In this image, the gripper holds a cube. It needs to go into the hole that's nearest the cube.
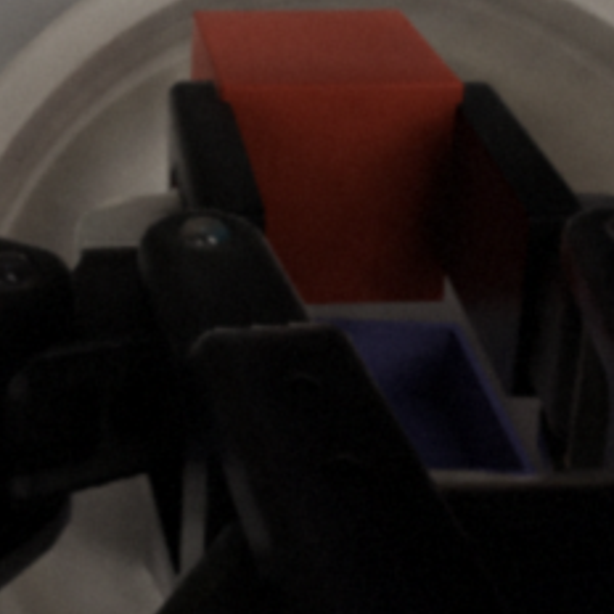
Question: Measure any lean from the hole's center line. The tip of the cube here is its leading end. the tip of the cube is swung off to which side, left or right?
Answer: right
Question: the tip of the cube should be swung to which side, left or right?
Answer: left
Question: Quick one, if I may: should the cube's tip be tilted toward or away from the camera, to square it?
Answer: Away
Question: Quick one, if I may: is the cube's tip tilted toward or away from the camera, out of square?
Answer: Toward
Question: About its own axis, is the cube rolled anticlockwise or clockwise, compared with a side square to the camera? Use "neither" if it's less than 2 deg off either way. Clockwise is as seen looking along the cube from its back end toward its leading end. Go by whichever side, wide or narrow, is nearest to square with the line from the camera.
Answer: anticlockwise
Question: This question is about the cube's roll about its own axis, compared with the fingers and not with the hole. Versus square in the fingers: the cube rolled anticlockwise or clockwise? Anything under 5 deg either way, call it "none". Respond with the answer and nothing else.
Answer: none
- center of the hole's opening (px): [380, 390]
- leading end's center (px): [306, 250]
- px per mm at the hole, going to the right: 7.4
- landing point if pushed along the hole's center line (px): [285, 372]
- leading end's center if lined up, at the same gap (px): [405, 268]
